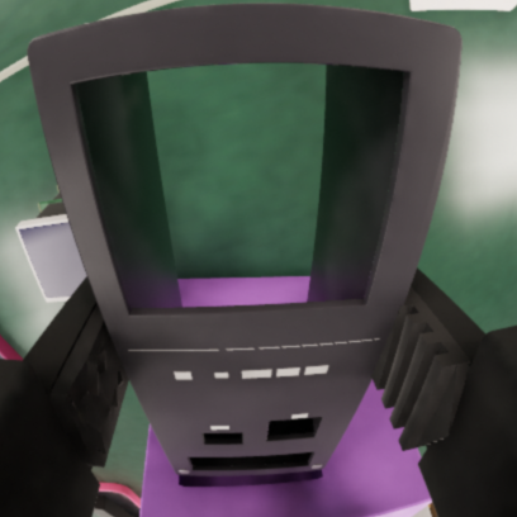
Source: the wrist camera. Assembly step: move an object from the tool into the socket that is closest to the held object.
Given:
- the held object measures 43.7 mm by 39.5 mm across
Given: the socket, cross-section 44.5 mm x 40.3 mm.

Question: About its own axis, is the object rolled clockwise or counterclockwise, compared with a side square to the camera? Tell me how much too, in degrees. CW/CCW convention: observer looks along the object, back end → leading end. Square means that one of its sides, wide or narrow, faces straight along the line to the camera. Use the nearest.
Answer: Counterclockwise, 3°

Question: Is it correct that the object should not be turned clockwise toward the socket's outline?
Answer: Yes

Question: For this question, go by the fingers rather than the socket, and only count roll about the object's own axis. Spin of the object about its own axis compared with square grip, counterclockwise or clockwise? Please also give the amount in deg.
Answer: Clockwise, 1°

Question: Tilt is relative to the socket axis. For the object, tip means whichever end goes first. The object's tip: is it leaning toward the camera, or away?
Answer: away

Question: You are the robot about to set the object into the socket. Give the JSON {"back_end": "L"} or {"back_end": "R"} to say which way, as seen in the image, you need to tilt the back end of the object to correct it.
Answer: {"back_end": "R"}

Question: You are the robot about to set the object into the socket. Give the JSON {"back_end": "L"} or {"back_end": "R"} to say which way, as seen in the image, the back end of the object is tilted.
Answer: {"back_end": "L"}
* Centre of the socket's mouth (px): (246, 419)
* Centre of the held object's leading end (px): (247, 408)
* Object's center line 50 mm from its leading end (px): (248, 281)
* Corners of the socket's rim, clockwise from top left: (184, 367), (297, 363), (323, 478), (178, 486)
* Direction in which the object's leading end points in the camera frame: [0.07, 0.80, 0.59]
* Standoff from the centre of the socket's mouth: 6.1 mm
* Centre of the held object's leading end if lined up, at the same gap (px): (248, 409)
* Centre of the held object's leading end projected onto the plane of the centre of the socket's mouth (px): (246, 418)
